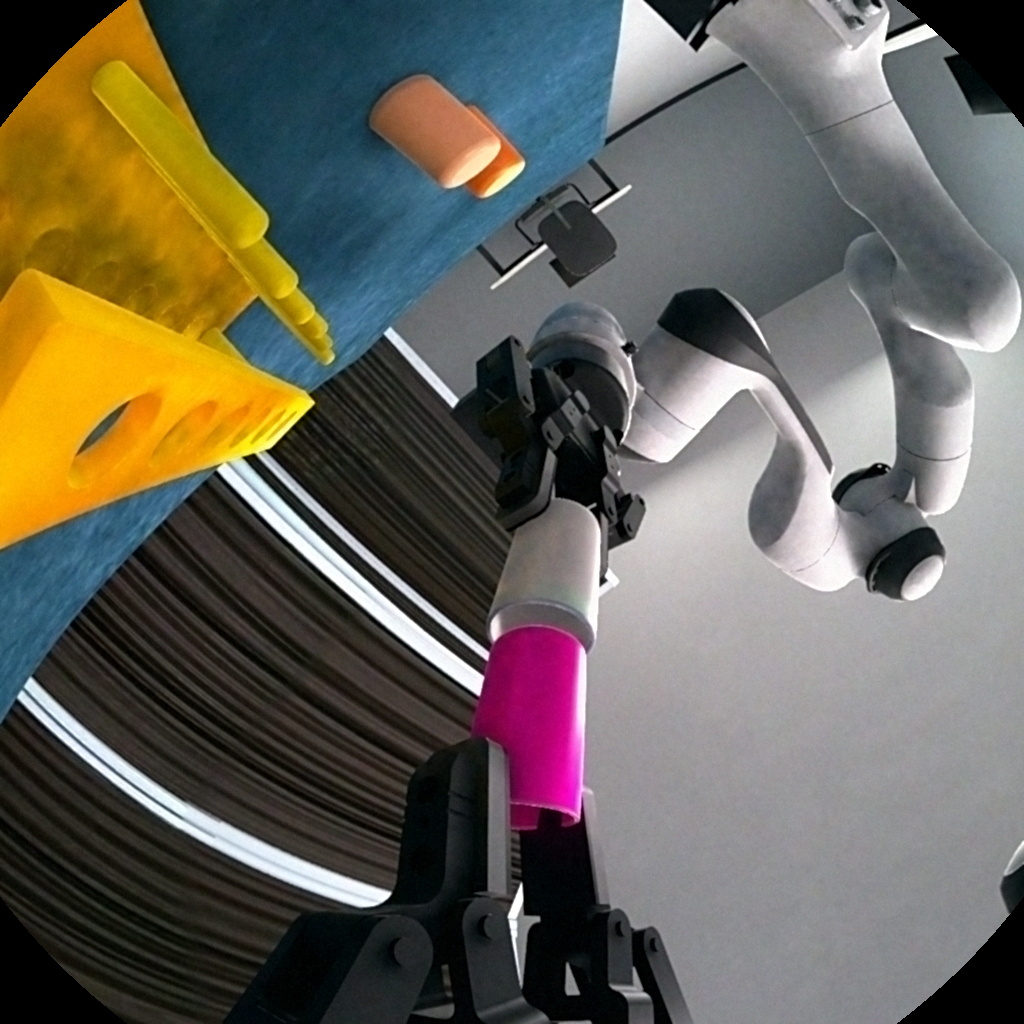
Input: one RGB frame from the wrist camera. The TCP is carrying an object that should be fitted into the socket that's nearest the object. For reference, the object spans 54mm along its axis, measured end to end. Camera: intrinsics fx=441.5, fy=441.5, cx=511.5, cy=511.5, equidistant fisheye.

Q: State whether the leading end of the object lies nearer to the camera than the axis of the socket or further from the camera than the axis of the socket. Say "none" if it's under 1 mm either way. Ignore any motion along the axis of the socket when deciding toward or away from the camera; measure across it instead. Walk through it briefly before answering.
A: Leading end at (538, 648), socket at (540, 637)
Gap along the axis ≈ 5.6 mm
Pushed straight in, it lands at (541, 634)
Its miss has a component of 2.9 px nearer to the camera
Scale that way ≈ 1.84 px/mm
Offset = 2.9 / 1.84 = 1.6 mm
=> nearer
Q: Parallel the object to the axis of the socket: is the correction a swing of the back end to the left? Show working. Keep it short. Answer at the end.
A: Leading end at (538, 648)
50 mm back along its center line: (523, 802)
If it were straight, that would be at (510, 800)
The difference has a component of 13.4 px to the right
At about 3.98 px/mm, that's 13.4 / 3.98 = 3.4 mm
Its back end leans asin(3.4 / 50) = 4° that way, so its leading end points to the left
=> yes
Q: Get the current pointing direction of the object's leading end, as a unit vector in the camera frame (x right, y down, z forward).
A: [0.11, -0.60, 0.79]
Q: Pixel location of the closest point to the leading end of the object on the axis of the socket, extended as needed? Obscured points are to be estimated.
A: (537, 650)
